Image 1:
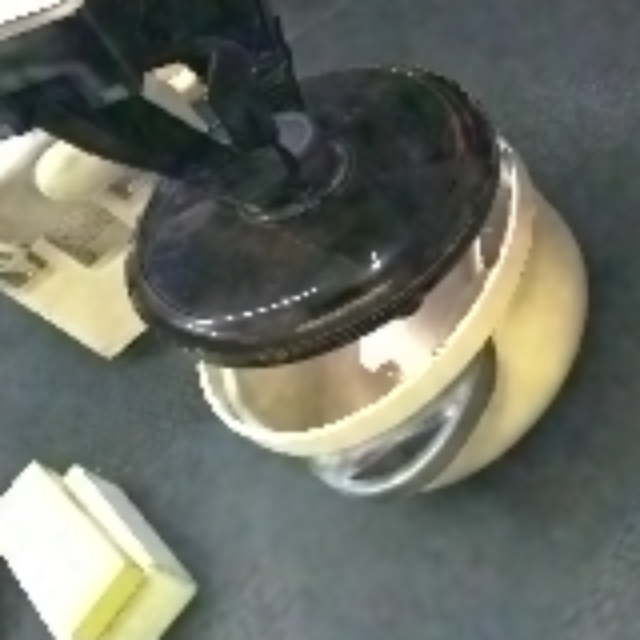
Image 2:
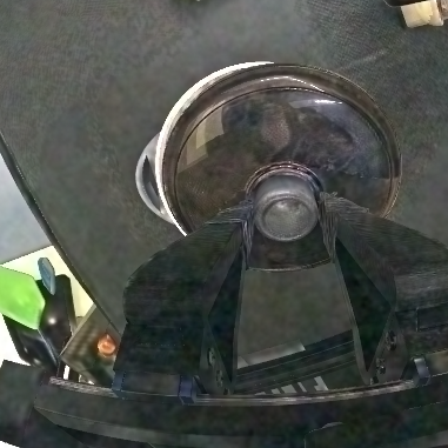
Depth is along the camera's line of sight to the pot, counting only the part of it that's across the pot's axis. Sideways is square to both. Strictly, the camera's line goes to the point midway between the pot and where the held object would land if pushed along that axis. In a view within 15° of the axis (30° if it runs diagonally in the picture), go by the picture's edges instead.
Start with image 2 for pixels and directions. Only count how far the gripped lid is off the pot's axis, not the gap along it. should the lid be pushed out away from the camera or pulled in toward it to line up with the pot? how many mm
pushed out away from the camera, 2.0 mm
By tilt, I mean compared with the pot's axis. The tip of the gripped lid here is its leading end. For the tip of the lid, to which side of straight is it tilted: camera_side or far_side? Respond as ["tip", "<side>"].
["tip", "camera_side"]
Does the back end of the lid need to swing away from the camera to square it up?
No
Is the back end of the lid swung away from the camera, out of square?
Yes
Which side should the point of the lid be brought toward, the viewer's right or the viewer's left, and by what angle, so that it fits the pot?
The viewer's right, 3°
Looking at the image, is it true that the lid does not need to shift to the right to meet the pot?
Yes
